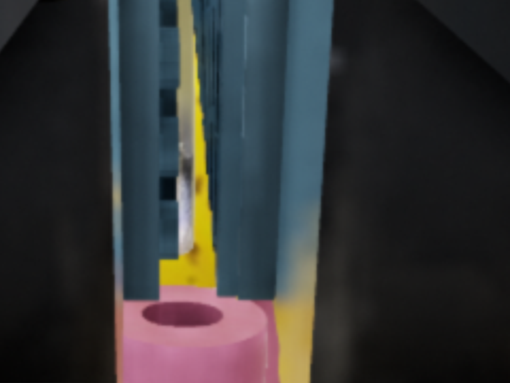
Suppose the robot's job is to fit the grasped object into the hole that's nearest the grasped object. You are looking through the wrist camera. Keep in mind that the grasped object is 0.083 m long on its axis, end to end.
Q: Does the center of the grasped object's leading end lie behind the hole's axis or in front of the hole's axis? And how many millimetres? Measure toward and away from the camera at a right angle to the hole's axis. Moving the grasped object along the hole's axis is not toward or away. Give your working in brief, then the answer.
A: Leading end at (177, 248), hole at (182, 314)
Gap along the axis ≈ 9.0 mm
Pushed straight in, it lands at (175, 326)
Its miss has a component of 12.8 px toward the viewer
Scale that way ≈ 3.36 px/mm
Offset = 12.8 / 3.36 = 3.8 mm
Final answer: 3.8 mm in front
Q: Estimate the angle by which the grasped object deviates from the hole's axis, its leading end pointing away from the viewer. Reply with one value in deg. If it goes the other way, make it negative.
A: 16
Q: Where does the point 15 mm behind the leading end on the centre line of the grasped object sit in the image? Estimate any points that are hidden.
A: (180, 126)
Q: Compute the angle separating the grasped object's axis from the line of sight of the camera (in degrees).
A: 56
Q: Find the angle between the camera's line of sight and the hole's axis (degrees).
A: 69
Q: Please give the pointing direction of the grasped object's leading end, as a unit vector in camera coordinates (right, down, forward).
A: [0.02, 0.91, 0.42]
